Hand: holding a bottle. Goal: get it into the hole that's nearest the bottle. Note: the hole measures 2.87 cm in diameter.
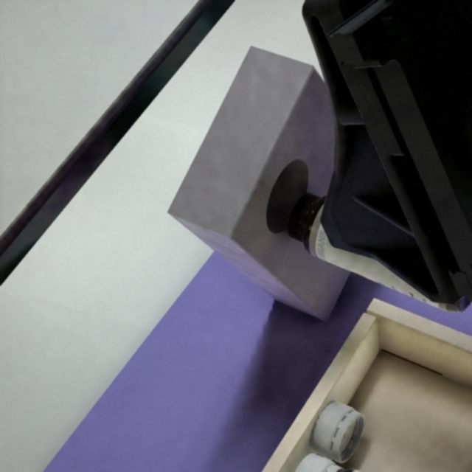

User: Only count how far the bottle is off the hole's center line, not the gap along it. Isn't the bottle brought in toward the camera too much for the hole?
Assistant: No
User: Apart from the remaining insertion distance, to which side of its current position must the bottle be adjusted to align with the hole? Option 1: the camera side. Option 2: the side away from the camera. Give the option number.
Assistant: 1
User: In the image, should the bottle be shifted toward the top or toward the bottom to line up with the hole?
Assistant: Toward the top
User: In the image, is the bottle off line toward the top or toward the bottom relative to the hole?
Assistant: Toward the bottom
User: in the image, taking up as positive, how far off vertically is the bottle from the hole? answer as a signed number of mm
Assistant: -4.7 mm
